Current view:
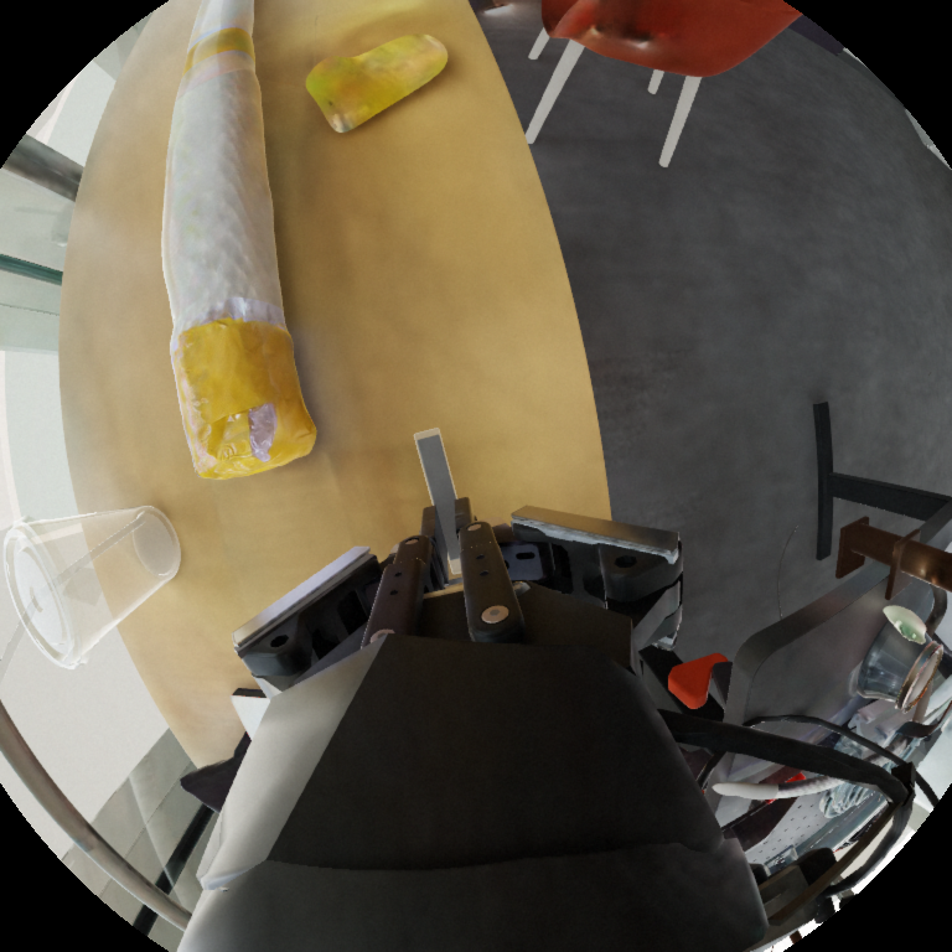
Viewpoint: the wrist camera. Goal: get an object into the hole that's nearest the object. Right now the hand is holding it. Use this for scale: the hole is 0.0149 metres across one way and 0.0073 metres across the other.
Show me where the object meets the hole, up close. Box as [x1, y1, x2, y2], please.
[400, 480, 530, 610]
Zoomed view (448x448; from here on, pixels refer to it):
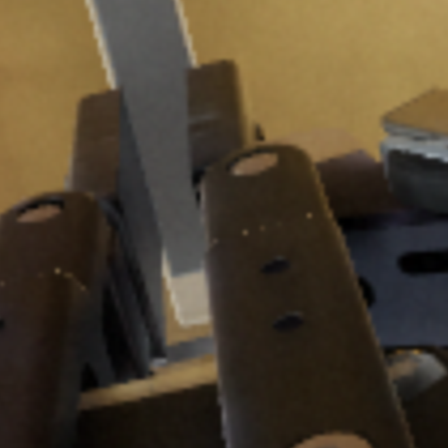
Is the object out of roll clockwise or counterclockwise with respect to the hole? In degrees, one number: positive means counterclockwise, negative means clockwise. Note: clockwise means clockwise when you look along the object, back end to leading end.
-1
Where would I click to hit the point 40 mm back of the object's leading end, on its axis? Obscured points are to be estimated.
(145, 43)
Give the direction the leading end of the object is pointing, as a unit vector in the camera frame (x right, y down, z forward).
[0.24, 0.96, 0.17]
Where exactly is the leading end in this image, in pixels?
(220, 314)
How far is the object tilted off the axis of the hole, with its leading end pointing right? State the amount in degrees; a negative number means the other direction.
-1
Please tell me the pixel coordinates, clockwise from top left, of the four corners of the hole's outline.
(152, 349), (252, 323), (254, 343), (150, 369)
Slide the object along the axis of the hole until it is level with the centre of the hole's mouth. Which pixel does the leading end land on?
(227, 337)
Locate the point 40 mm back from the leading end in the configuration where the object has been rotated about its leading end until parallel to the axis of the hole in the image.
(138, 44)
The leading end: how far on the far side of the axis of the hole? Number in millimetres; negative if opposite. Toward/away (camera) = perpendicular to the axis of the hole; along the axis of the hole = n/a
+0.5
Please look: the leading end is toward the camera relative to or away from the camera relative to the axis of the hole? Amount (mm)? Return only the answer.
away, 0.5 mm
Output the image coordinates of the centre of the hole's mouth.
(202, 346)
